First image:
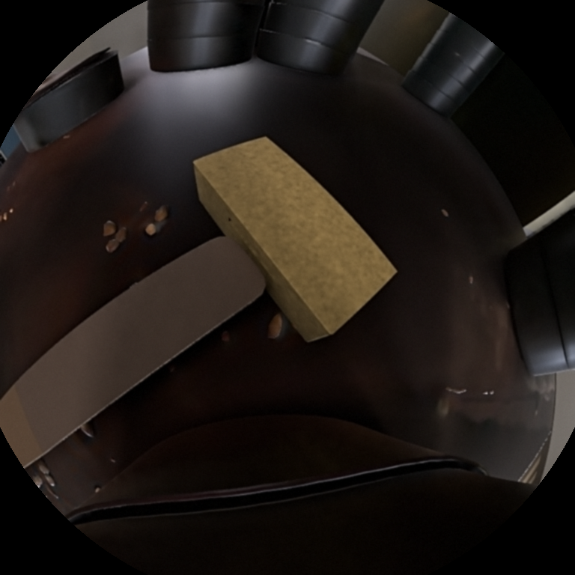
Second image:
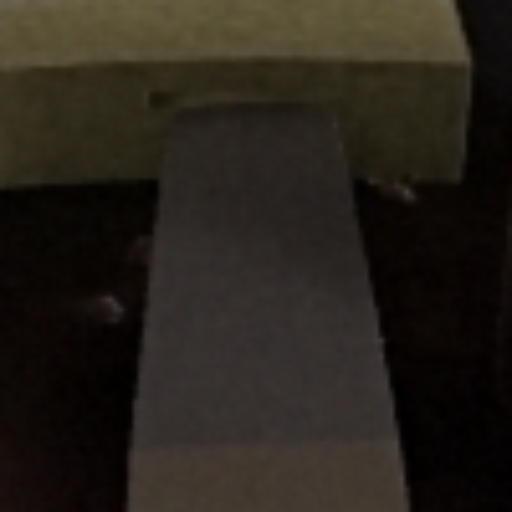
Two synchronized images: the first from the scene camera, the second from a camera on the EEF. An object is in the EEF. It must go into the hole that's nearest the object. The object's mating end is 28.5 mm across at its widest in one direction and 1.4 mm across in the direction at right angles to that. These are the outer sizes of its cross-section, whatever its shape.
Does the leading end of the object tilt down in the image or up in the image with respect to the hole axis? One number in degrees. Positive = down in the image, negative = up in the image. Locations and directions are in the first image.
1
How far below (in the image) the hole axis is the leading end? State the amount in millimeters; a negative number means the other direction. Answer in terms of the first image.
3
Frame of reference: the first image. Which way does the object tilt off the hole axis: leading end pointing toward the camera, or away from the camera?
Away
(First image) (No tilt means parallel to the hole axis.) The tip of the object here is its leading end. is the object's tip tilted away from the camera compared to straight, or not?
yes
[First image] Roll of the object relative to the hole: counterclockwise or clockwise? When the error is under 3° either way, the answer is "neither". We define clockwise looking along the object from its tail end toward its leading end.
neither
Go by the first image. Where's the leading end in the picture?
(249, 257)
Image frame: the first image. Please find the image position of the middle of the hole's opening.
(250, 247)
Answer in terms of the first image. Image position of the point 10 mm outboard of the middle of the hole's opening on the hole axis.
(227, 260)
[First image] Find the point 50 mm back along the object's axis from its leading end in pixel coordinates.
(129, 335)
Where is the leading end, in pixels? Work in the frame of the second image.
(251, 105)
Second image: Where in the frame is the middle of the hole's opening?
(232, 97)
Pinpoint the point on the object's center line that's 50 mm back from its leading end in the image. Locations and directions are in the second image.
(255, 215)
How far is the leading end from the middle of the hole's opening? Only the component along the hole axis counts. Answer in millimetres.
2 mm
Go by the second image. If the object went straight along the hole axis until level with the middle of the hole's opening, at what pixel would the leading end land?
(251, 99)
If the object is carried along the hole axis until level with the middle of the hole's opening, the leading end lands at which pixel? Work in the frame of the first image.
(255, 254)
